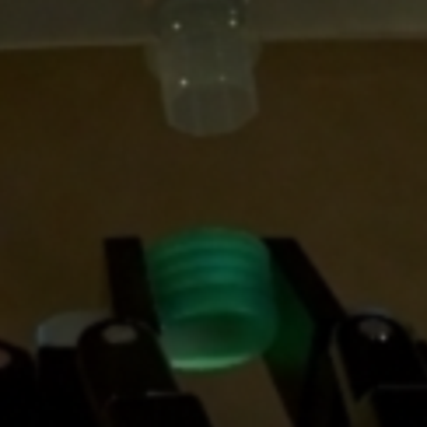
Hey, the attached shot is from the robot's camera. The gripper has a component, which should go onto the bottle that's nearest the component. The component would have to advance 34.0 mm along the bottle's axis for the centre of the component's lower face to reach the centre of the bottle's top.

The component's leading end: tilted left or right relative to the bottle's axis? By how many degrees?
left, 1°
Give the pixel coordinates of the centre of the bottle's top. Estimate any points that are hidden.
(211, 107)
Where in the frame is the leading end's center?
(202, 262)
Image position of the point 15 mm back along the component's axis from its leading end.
(209, 334)
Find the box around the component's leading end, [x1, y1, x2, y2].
[133, 225, 270, 294]
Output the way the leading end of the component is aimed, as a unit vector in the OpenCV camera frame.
[-0.01, -0.82, 0.57]
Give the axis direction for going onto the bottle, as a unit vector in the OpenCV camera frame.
[-0.01, -0.84, 0.54]
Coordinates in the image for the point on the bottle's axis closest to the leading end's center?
(229, 253)
